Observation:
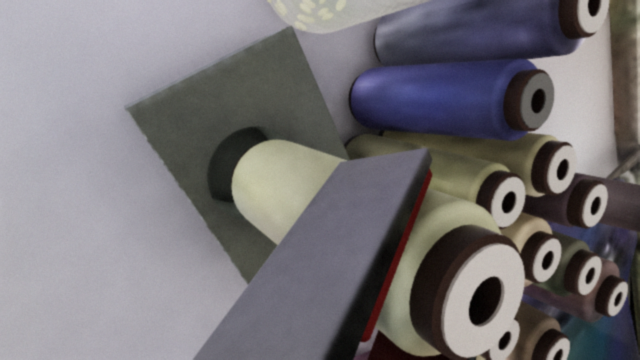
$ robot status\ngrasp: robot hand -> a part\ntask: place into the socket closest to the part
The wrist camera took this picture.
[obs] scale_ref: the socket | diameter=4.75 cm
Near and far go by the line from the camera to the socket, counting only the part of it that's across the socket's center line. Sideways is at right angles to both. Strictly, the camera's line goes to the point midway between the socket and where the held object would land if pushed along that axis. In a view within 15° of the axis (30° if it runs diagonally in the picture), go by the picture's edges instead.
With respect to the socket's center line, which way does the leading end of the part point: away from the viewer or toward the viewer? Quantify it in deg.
Away, 1°

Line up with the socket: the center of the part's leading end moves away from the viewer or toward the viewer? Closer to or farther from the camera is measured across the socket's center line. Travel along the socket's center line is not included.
Toward

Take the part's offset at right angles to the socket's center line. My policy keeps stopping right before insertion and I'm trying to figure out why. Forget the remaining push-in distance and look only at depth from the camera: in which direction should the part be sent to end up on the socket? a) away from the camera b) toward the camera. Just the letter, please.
b

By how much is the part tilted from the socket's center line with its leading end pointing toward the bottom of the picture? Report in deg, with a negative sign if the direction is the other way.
+1

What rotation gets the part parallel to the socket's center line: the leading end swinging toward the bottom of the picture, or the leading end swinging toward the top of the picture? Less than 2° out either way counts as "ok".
ok

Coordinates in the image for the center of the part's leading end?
[270, 181]

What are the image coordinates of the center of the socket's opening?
[256, 174]

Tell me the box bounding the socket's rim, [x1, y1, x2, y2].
[207, 126, 299, 221]

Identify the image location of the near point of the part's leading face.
[236, 161]

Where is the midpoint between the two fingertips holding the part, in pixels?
[415, 228]

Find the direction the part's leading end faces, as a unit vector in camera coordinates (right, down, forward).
[-0.47, -0.19, 0.86]

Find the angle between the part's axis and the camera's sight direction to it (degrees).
23°

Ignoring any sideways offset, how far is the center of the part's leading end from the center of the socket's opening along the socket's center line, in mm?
5.4 mm

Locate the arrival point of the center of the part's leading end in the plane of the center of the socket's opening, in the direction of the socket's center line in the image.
[266, 178]
